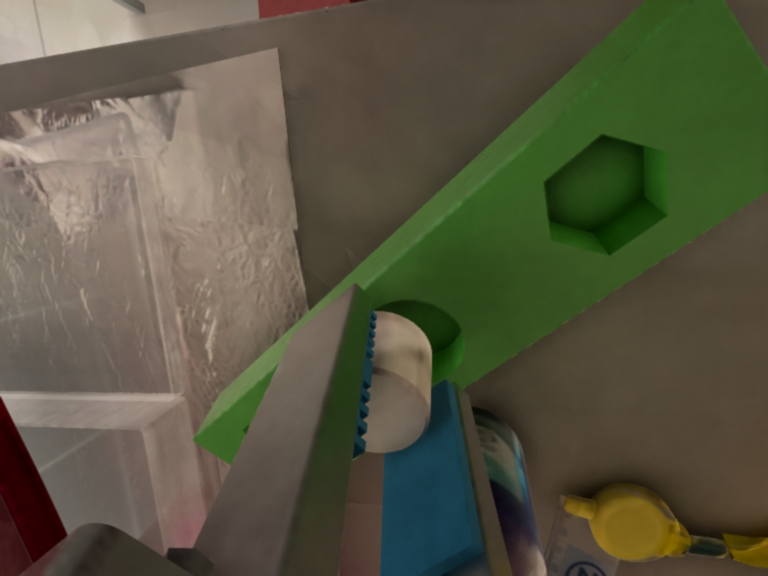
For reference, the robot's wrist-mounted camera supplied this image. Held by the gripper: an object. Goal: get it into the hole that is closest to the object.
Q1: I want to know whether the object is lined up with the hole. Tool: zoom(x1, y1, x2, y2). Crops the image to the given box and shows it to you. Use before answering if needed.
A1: zoom(220, 180, 520, 480)
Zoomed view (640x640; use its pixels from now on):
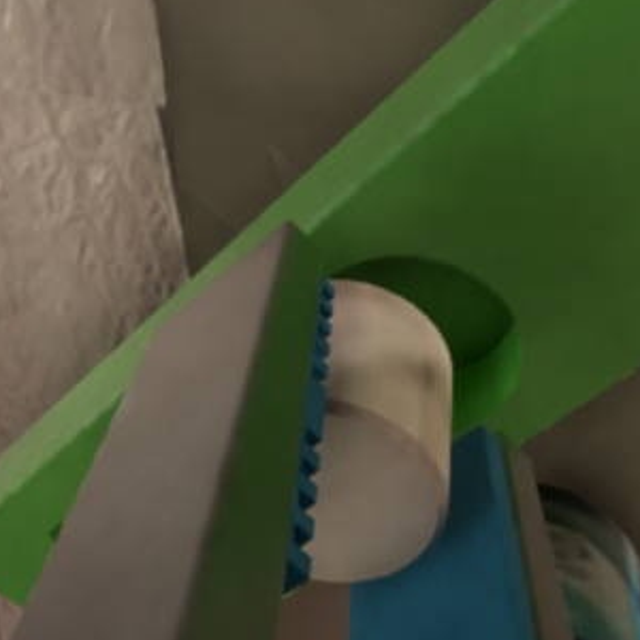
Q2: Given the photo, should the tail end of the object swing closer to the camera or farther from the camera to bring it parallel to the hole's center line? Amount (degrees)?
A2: farther, 0.3°
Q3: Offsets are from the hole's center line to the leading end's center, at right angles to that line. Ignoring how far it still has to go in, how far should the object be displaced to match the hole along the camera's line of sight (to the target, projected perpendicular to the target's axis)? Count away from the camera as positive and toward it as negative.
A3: +2.3 mm
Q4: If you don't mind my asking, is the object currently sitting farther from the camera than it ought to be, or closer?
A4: closer
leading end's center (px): [347, 368]
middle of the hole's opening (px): [409, 351]
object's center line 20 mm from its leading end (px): [326, 481]
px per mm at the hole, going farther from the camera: 5.9
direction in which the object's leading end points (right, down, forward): [0.11, -0.50, 0.86]
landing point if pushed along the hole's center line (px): [354, 329]
